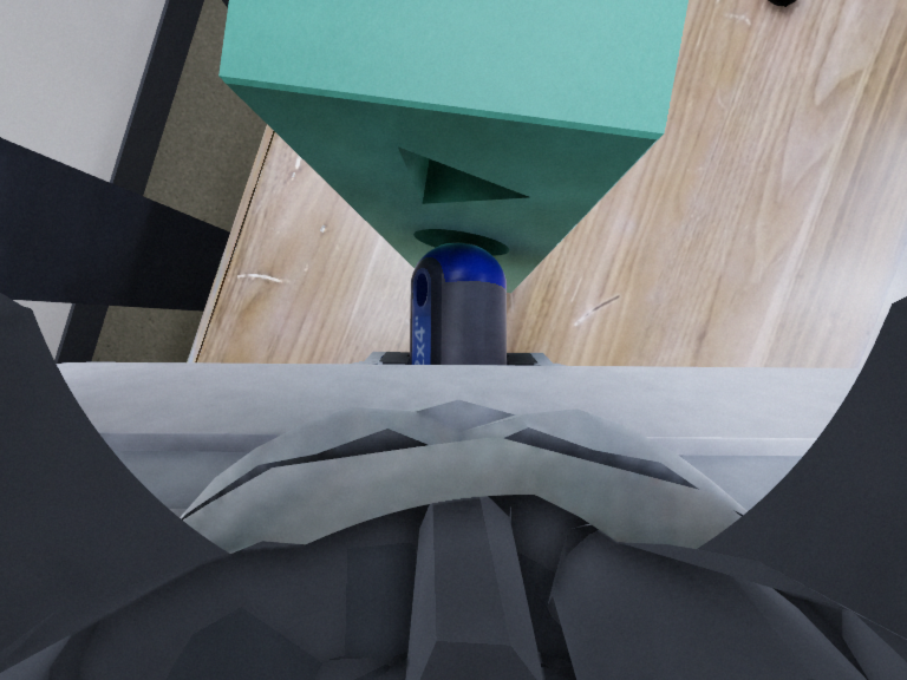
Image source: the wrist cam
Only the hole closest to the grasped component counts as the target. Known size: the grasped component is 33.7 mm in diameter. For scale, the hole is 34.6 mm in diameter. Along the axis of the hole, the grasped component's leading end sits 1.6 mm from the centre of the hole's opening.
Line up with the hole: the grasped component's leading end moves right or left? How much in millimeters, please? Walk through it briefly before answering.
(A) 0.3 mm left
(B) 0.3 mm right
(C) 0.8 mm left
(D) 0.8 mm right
Leading end at [458, 247], hole at [461, 243]
Gap along the axis ≈ 1.6 mm
Pushed straight in, it lands at [459, 243]
Its miss has a component of 2.1 px left
Scale that way ≈ 2.79 px/mm
Offset = 2.1 / 2.79 = 0.8 mm
Answer: D
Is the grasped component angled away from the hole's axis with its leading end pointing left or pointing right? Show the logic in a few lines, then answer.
Leading end at [458, 247]
30 mm back along its center line: [458, 330]
If it were straight, that would be at [445, 330]
The difference has a component of 12.8 px right
At about 2.81 px/mm, that's 12.8 / 2.81 = 4.6 mm
Its rear end leans asin(4.6 / 30) = 9° that way, so its leading end points left
Answer: Left
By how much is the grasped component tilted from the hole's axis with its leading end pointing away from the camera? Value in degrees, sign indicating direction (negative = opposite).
8
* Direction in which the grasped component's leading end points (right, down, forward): [0.01, -1.00, 0.09]
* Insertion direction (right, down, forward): [0.16, -0.99, -0.04]
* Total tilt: 12°
